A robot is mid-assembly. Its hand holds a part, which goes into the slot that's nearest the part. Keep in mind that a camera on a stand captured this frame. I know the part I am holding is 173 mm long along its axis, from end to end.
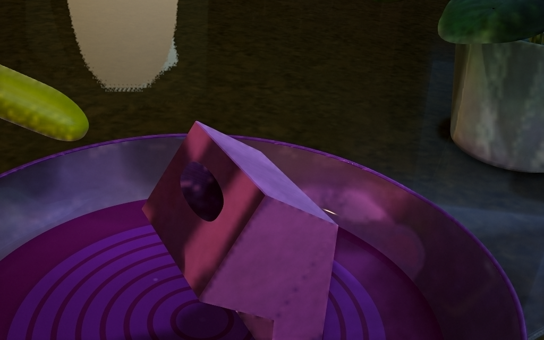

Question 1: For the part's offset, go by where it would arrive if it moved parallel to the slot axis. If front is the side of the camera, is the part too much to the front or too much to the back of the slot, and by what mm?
Too much to the back, 6.4 mm.

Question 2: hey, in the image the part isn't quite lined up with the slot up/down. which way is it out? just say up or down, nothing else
up

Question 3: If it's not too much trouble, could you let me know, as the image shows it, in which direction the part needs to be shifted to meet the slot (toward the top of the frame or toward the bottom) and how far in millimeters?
Toward the bottom of the frame, 4.5 mm
